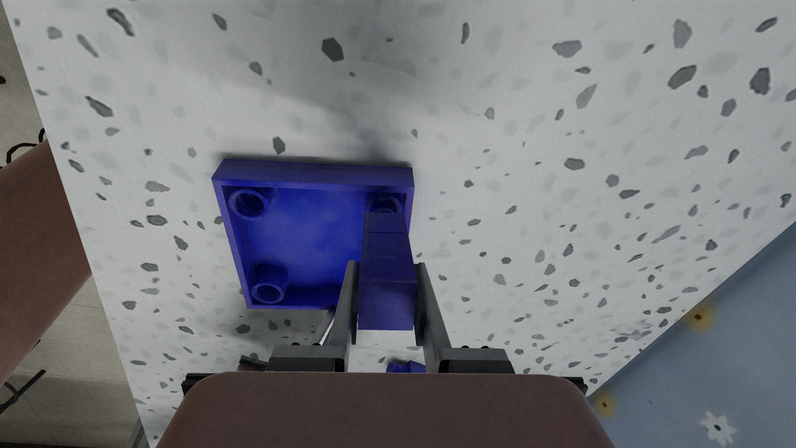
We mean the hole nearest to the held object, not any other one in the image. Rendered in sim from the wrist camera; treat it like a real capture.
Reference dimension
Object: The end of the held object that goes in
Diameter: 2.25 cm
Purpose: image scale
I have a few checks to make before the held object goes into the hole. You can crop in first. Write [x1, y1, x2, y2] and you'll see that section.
[320, 170, 480, 330]
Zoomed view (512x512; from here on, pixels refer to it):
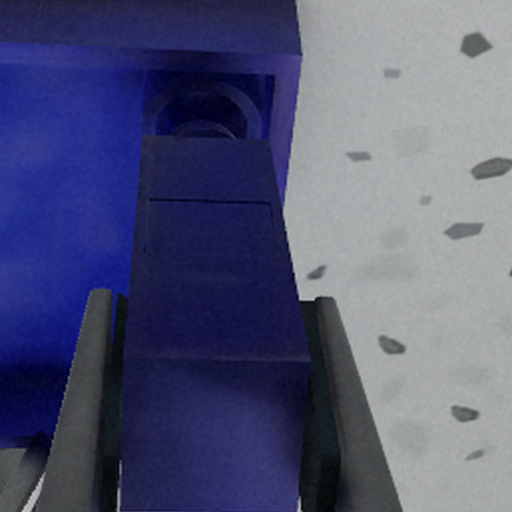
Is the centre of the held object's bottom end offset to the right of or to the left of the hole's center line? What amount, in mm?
left, 0.1 mm
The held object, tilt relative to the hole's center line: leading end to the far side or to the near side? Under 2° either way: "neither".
far side
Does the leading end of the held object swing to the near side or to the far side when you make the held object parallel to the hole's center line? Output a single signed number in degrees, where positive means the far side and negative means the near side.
-17
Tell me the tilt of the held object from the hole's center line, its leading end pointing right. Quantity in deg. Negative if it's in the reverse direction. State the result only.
-1
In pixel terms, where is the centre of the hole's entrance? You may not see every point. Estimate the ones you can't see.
(201, 129)
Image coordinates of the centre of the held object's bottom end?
(201, 156)
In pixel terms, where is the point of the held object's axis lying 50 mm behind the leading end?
(204, 239)
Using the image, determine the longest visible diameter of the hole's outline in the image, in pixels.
93 px
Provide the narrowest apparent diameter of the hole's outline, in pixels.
74 px
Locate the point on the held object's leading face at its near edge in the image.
(200, 118)
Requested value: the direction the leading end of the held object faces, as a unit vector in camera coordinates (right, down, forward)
[-0.05, -0.38, 0.92]
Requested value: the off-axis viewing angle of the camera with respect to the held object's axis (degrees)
21°
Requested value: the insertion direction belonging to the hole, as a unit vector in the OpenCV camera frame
[-0.04, -0.63, 0.78]
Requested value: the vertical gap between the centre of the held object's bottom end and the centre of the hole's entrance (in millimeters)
14.4 mm
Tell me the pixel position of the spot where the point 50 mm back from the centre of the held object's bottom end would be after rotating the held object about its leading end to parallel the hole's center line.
(202, 292)
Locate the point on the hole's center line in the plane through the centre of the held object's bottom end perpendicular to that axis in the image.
(201, 162)
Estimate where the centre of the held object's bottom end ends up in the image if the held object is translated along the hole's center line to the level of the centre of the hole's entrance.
(201, 122)
